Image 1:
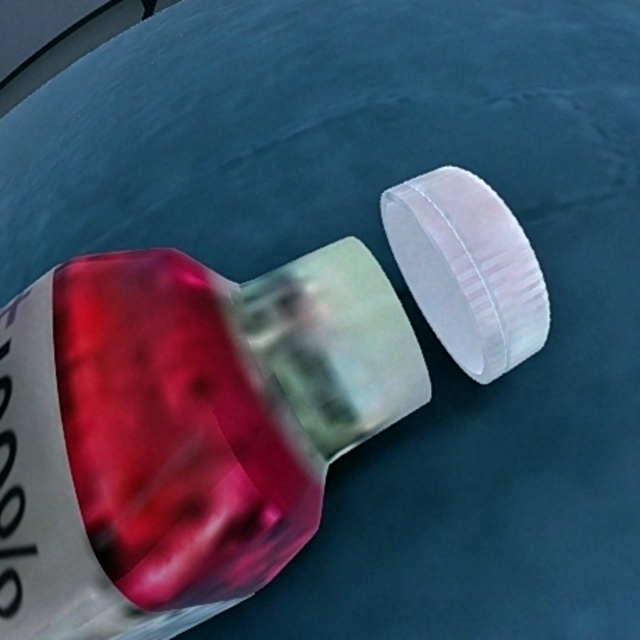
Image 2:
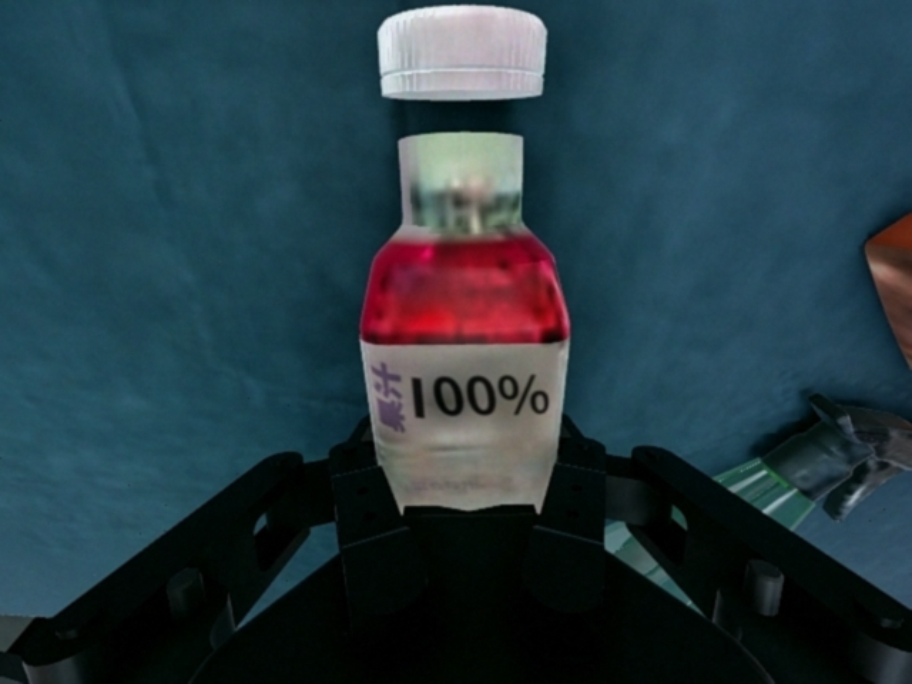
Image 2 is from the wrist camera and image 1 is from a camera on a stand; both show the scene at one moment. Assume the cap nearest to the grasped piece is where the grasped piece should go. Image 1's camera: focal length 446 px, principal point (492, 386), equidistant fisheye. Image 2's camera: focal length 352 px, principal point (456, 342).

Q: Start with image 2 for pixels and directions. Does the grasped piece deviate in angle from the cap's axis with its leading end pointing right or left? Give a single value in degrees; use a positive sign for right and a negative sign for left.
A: -1
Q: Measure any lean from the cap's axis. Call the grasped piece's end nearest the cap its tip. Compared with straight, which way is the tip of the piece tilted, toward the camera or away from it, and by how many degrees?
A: Away from the camera, 7°
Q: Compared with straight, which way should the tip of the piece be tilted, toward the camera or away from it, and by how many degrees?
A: Toward the camera, 7°
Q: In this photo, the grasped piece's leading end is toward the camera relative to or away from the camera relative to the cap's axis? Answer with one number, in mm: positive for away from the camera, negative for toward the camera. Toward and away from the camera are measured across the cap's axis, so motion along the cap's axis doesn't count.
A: 2.2
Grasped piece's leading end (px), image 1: (385, 320)
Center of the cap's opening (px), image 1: (431, 289)
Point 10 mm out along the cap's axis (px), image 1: (382, 316)
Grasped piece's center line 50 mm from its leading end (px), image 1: (149, 454)
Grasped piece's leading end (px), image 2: (460, 139)
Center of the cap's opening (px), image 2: (461, 94)
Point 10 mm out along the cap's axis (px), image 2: (461, 140)
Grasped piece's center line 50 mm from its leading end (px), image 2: (463, 314)
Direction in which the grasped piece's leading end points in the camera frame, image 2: [-0.02, -0.91, -0.42]
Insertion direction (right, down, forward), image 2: [0.00, -0.85, -0.53]
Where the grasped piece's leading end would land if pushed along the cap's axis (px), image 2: (460, 95)
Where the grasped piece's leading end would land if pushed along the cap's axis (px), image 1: (431, 295)
